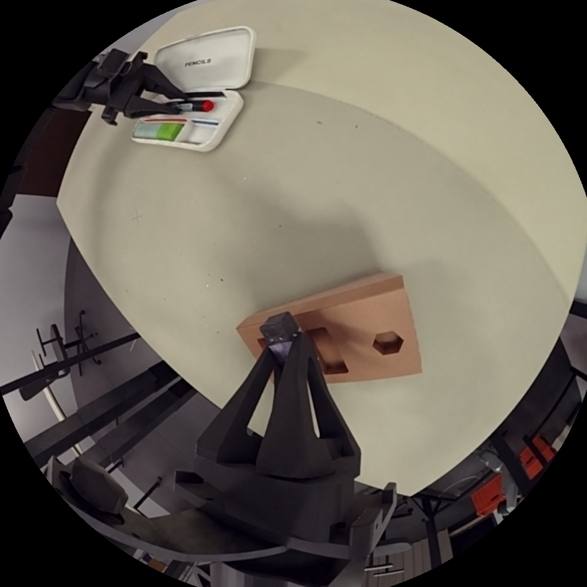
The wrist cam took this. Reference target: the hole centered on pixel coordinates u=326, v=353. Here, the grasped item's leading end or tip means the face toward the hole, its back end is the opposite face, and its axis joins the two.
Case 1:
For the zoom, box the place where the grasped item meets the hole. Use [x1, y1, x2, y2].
[210, 240, 400, 430]
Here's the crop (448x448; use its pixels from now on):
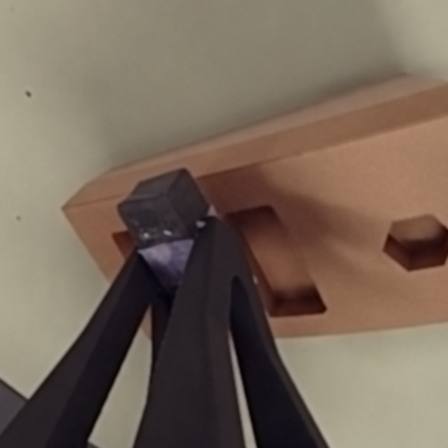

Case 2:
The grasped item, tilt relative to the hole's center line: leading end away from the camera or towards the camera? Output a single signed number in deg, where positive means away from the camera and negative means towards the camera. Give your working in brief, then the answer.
Leading end at (199, 234)
10 mm back along its center line: (187, 258)
If it were straight, that would be at (183, 258)
The difference has a component of 1.6 px towards the camera
At about 2.6 px/mm, that's 1.6 / 2.6 = 0.6 mm
Its back end leans asin(0.6 / 10) = 3° that way, so its leading end points away from the camera
Final answer: 3

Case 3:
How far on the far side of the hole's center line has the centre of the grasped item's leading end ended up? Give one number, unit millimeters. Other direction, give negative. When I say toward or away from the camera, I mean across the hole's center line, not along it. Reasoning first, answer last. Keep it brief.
Leading end at (199, 234), hole at (274, 267)
Gap along the axis ≈ 14.6 mm
Pushed straight in, it lands at (219, 203)
Its miss has a component of 32.2 px towards the camera
Scale that way ≈ 2.47 px/mm
Offset = 32.2 / 2.47 = 13.0 mm
Final answer: -13.0

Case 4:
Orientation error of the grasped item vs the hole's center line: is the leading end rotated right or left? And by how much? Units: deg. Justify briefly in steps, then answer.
Leading end at (199, 234)
10 mm back along its center line: (187, 258)
If it were straight, that would be at (183, 258)
The difference has a component of 3.1 px right
At about 3.99 px/mm, that's 3.1 / 3.99 = 0.8 mm
Its back end leans asin(0.8 / 10) = 5° that way, so its leading end points left
Final answer: 5 degrees left
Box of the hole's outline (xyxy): [220, 204, 326, 317]
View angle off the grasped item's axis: 43 degrees
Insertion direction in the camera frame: [0.39, -0.45, 0.80]
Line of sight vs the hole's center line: 46 degrees
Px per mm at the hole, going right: 3.3
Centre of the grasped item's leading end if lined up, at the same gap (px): (259, 301)
